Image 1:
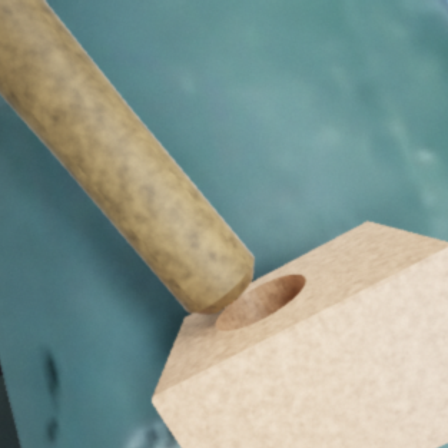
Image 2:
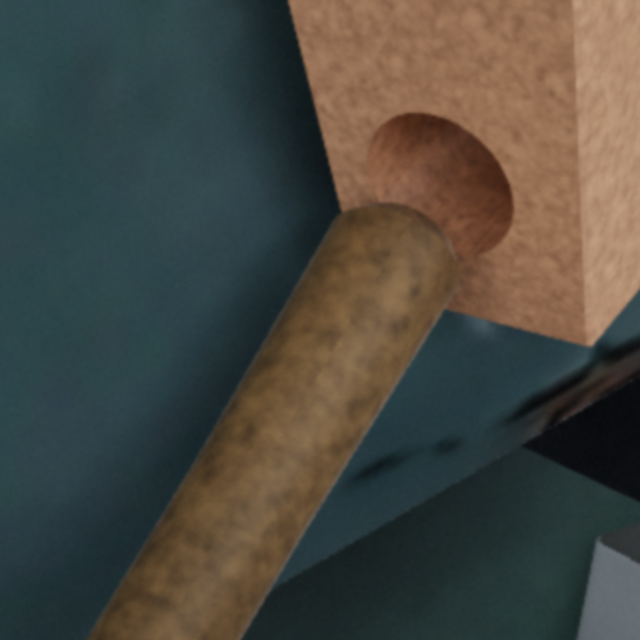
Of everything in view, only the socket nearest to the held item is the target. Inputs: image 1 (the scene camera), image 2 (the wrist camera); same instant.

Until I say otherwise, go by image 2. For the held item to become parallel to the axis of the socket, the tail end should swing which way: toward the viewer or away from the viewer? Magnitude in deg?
Toward, 3°
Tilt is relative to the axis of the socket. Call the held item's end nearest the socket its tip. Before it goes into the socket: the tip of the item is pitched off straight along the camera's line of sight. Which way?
Toward the lens
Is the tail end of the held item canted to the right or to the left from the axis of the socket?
Right
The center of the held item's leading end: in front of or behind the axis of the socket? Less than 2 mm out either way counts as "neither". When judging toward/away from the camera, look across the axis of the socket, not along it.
Behind
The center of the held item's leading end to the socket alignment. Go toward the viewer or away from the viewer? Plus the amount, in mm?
Toward, 6.3 mm
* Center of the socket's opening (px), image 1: [259, 300]
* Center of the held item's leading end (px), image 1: [228, 292]
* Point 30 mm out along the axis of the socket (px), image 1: [189, 175]
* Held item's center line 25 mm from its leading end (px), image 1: [153, 204]
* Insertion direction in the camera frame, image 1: [0.48, 0.86, 0.16]
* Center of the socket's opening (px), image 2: [437, 188]
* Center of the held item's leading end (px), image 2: [404, 238]
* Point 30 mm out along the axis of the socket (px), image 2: [294, 349]
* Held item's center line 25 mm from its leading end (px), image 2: [313, 391]
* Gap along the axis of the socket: 4.0 mm
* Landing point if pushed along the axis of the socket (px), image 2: [422, 218]
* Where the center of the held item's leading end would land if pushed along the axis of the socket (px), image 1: [237, 307]
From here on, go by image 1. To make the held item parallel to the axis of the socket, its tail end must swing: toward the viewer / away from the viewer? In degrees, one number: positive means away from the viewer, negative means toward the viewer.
+4
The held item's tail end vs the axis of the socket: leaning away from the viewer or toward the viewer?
Toward
